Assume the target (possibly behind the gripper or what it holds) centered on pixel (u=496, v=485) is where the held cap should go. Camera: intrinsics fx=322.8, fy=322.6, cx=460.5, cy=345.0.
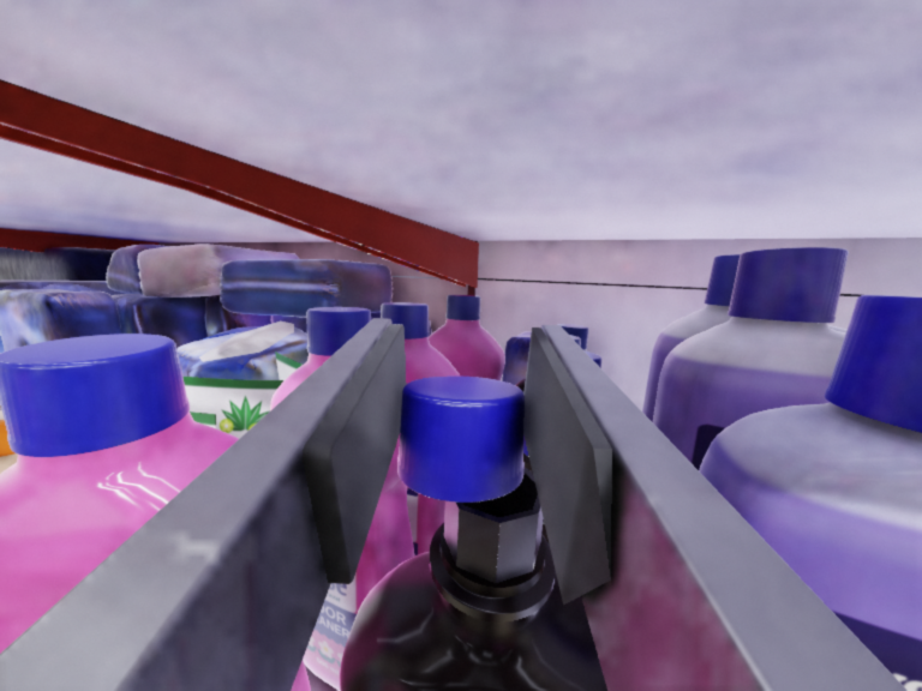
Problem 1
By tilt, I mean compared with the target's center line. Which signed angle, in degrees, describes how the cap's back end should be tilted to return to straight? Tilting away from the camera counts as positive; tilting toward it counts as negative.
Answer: -6.7°

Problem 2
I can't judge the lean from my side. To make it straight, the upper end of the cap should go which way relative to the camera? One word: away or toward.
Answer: toward
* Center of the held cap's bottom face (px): [460, 467]
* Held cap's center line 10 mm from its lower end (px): [462, 425]
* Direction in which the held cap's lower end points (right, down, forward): [-0.04, 1.00, 0.09]
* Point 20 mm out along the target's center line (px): [501, 404]
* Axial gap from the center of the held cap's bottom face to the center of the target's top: 4.2 mm
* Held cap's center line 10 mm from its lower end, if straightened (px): [462, 427]
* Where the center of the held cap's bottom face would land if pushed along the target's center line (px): [459, 483]
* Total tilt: 6.7 degrees
